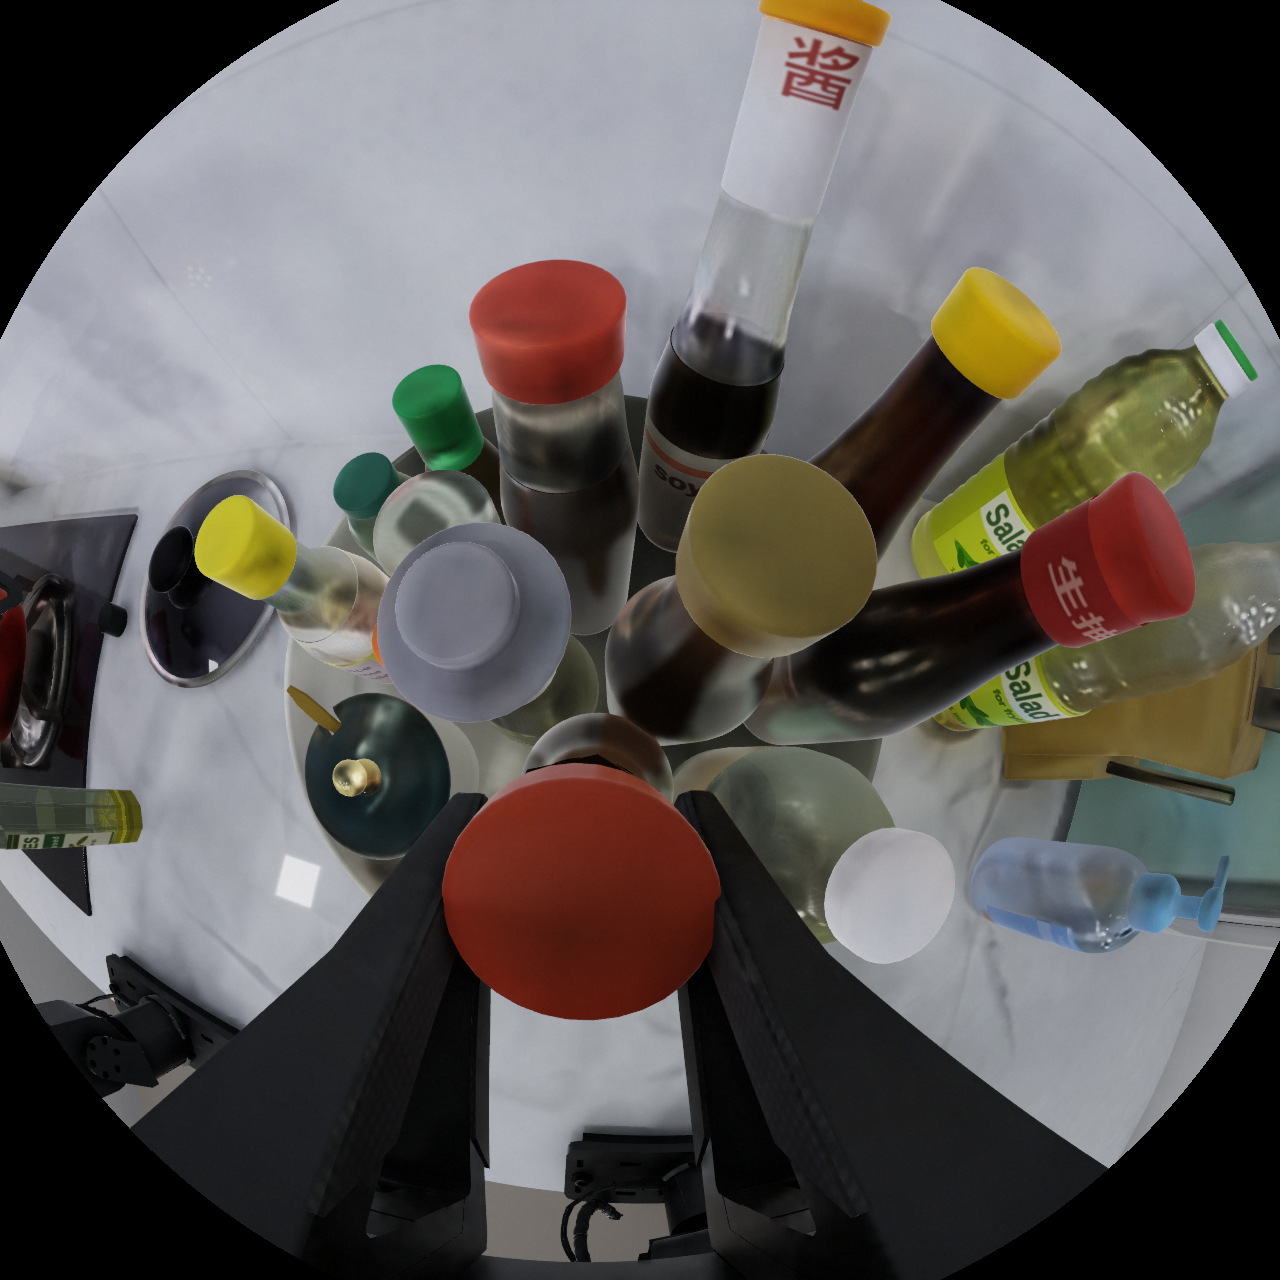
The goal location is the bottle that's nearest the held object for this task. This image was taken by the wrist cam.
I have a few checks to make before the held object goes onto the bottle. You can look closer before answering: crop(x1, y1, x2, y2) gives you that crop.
crop(400, 700, 770, 1070)
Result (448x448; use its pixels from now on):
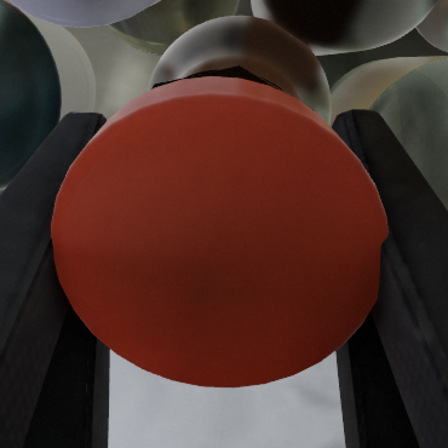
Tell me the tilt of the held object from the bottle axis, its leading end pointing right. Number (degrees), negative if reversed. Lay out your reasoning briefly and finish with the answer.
Leading end at [220, 207]
10 mm back along its center line: [221, 245]
If it were straight, that would be at [214, 233]
The difference has a component of 7.0 px right
At about 10.92 px/mm, that's 7.0 / 10.92 = 0.6 mm
Its tail end leans asin(0.6 / 10) = 3° that way, so its leading end points left
So: -3
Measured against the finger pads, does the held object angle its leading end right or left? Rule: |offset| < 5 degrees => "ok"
ok
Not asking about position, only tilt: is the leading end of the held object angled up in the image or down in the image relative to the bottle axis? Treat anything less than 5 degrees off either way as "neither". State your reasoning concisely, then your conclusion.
Leading end at [220, 207]
10 mm back along its center line: [221, 245]
If it were straight, that would be at [214, 233]
The difference has a component of 11.7 px down in the image
At about 9.99 px/mm, that's 11.7 / 9.99 = 1.2 mm
Its tail end leans asin(1.2 / 10) = 7° that way, so its leading end points up in the image
So: Up
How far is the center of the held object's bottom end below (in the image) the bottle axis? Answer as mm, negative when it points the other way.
3.2
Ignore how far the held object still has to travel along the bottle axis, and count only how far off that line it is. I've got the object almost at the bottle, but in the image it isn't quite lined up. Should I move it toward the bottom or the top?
top
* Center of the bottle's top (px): [221, 176]
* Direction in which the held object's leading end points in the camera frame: [-0.13, 0.11, 0.99]
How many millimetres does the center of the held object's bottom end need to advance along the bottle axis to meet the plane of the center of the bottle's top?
Can't tell exactly when looking along the axis: probably 0 to 4 mm. A side view would settle it.
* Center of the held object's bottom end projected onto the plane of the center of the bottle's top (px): [220, 203]
